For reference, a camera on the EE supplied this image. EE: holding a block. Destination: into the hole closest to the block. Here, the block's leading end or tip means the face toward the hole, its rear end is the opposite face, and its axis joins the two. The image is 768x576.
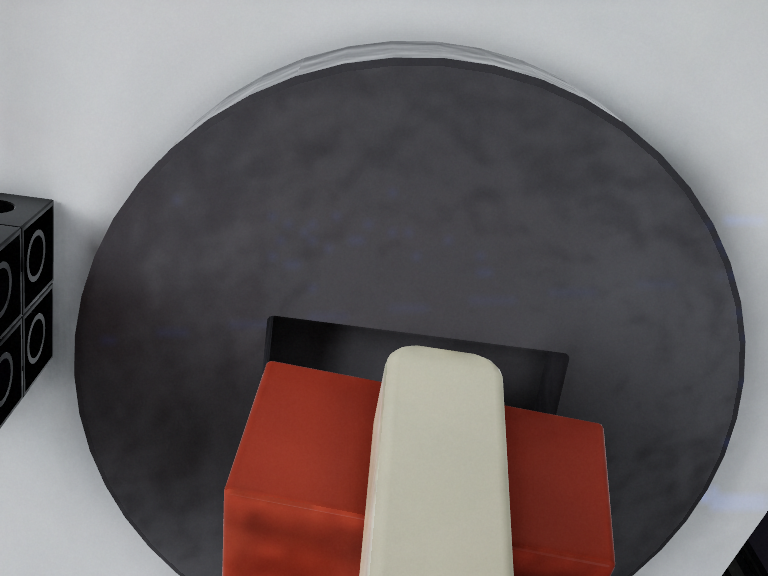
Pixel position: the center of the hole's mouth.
(410, 398)
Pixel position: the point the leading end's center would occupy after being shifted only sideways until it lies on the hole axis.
(413, 450)
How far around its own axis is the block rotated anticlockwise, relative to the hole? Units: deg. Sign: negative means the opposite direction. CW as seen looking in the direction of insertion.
-1
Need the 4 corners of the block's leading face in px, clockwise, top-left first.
(267, 357), (606, 422), (563, 520), (259, 461)
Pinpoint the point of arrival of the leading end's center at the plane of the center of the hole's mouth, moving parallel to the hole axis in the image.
(418, 392)
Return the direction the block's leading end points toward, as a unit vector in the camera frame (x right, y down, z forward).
[0.13, -0.62, 0.78]
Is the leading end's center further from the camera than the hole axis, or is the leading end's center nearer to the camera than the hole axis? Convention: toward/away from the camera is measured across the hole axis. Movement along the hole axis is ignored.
Nearer
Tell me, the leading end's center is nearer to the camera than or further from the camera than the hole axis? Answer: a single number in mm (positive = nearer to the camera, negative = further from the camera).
1.4
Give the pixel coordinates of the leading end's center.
(423, 443)
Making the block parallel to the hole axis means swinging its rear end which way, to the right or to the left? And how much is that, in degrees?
Right, 9°
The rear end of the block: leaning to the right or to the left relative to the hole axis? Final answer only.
Left
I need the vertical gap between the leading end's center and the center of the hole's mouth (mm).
19.5 mm
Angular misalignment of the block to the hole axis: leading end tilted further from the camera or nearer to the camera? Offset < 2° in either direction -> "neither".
Nearer
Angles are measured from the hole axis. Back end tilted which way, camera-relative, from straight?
Away from the camera.
